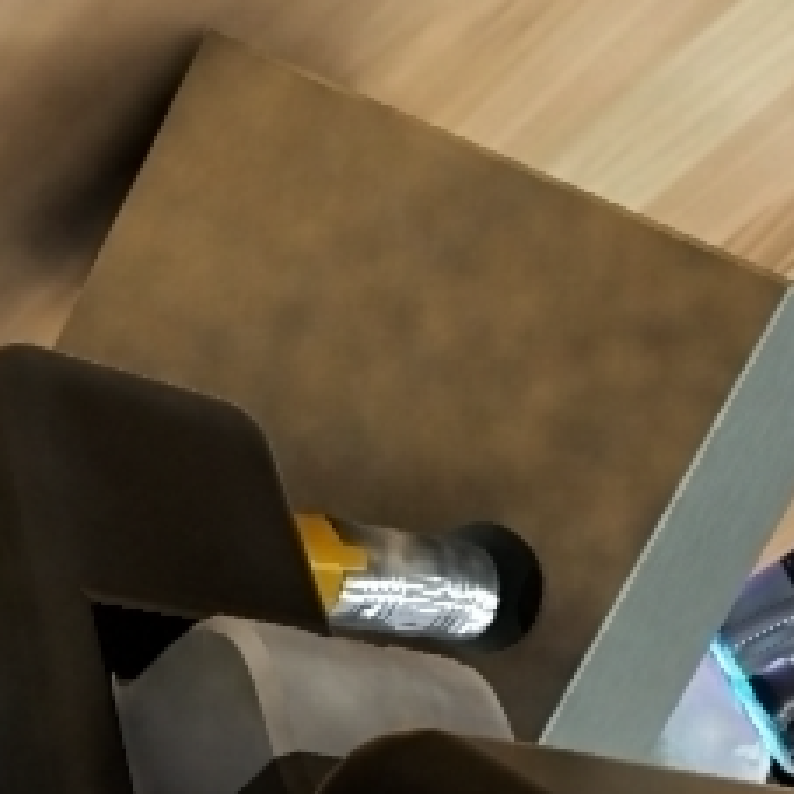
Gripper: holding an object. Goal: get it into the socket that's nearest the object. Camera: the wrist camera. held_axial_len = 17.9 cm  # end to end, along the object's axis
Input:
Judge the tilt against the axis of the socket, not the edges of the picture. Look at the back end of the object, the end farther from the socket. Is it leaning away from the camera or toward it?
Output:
Away

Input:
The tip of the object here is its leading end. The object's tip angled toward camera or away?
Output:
toward

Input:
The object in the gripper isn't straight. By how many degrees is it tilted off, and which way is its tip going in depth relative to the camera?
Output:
18.6°, tip toward the camera
